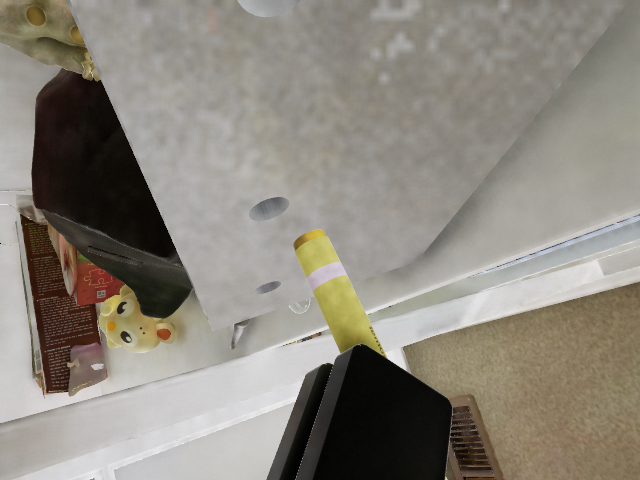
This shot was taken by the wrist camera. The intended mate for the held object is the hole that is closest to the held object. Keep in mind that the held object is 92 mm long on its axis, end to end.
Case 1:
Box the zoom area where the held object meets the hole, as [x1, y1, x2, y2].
[200, 140, 430, 370]
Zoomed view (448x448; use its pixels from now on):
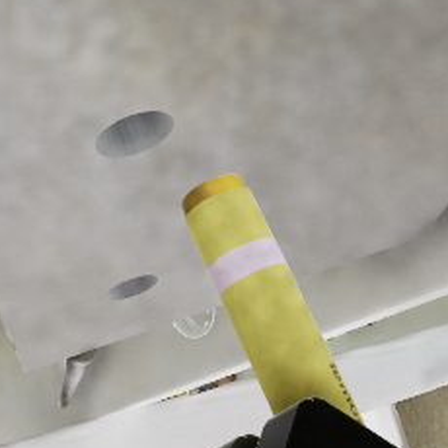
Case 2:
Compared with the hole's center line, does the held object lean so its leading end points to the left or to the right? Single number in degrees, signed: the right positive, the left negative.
-3
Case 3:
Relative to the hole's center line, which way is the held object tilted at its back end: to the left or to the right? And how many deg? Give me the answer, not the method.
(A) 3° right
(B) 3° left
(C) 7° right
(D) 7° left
A
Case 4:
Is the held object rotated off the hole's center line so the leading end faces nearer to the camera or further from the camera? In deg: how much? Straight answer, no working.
2° nearer
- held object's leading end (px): [210, 190]
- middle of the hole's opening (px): [134, 135]
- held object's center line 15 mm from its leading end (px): [269, 314]
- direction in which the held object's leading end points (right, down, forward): [-0.41, -0.85, 0.32]
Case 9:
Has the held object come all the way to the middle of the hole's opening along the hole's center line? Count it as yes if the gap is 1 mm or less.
no
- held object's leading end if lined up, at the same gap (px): [163, 208]
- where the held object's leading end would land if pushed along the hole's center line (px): [180, 117]
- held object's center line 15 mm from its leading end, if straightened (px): [262, 316]
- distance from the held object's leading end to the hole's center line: 5.5 mm
